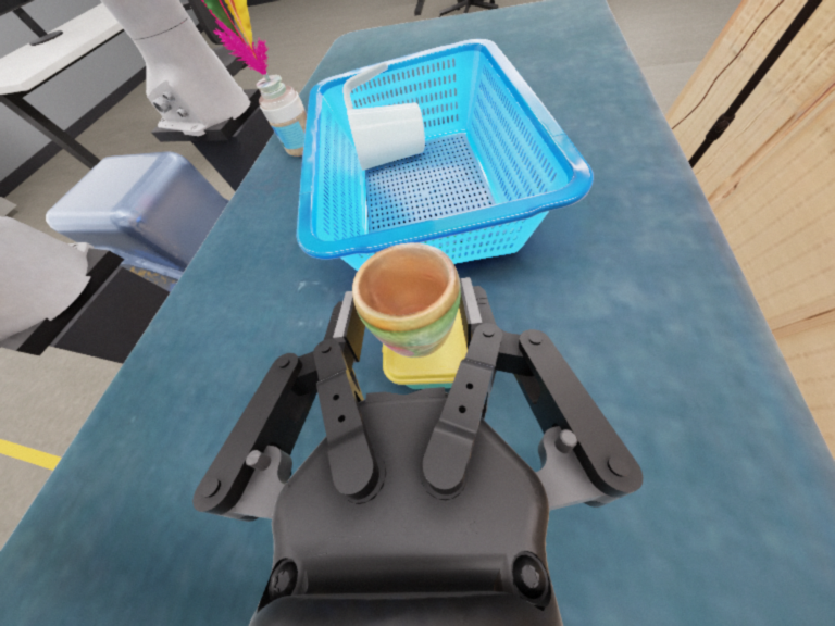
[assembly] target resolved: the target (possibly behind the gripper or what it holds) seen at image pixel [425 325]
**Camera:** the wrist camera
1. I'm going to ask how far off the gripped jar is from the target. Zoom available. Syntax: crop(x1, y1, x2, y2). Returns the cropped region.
crop(260, 230, 490, 460)
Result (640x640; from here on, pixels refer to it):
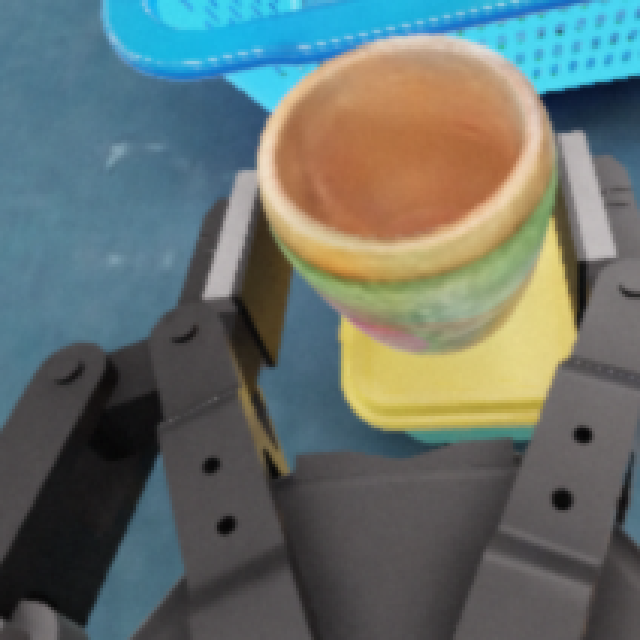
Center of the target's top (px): (461, 264)
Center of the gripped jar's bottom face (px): (437, 276)
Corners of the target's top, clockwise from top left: (358, 154), (561, 136), (589, 400), (345, 411)
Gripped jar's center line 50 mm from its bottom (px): (400, 139)
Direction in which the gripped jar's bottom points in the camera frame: [0.14, 0.58, 0.80]
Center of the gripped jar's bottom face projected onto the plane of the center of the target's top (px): (451, 317)

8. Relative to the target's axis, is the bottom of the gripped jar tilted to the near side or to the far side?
Near side

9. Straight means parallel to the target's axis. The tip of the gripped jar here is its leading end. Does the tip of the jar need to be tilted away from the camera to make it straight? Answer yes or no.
yes

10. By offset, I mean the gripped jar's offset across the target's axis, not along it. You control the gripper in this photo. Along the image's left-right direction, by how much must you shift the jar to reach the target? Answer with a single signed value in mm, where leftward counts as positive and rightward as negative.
-7.2 mm

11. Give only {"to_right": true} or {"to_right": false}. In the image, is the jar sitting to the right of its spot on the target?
{"to_right": false}

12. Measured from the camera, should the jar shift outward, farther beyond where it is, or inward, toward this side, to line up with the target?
Outward

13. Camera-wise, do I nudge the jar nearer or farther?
farther
